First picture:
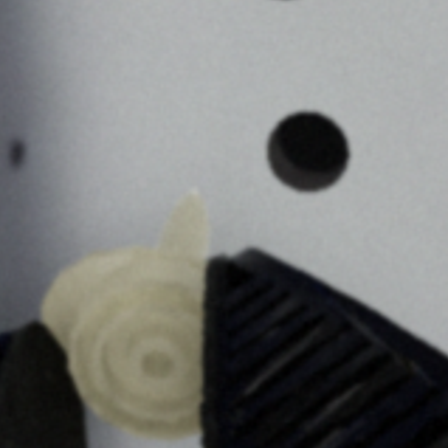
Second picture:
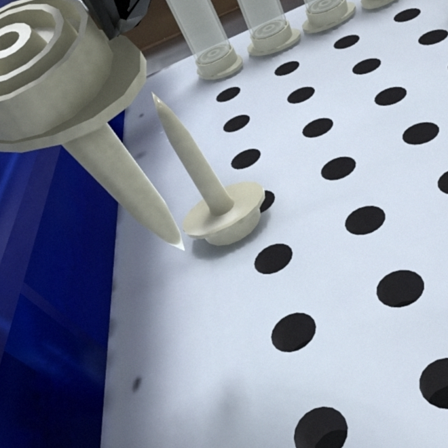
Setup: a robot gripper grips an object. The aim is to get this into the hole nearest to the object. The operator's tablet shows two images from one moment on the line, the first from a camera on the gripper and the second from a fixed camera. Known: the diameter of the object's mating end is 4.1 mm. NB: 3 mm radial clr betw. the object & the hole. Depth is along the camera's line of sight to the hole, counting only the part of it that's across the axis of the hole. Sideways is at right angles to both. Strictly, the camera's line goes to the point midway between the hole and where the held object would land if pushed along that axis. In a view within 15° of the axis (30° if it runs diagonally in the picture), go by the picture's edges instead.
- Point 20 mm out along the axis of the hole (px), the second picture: (255,271)
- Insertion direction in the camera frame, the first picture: [0.21, -0.11, 0.97]
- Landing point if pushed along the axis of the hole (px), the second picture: (252,339)
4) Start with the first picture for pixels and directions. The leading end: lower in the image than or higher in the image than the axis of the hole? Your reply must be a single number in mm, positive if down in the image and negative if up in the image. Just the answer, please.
-1
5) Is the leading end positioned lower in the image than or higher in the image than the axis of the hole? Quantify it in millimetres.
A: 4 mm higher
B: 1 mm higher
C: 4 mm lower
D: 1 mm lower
B
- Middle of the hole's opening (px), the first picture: (307,151)
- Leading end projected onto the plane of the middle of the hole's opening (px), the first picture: (232,138)
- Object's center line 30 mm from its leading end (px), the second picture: (65,110)
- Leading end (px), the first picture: (195,187)
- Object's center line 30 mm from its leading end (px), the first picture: (167,319)
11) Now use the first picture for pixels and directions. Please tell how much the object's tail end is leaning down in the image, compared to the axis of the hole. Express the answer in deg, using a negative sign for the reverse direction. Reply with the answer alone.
+12
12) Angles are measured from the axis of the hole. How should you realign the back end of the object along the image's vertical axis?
Tilt it up
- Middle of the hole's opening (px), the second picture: (293,331)
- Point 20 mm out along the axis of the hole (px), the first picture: (289,186)
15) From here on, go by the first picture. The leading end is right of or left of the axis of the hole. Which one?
Left
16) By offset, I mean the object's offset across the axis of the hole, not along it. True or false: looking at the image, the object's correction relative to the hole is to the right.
True
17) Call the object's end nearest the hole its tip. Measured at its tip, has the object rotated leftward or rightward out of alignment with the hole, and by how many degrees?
Leftward, 4°
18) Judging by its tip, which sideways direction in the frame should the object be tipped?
Right
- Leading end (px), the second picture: (184,250)
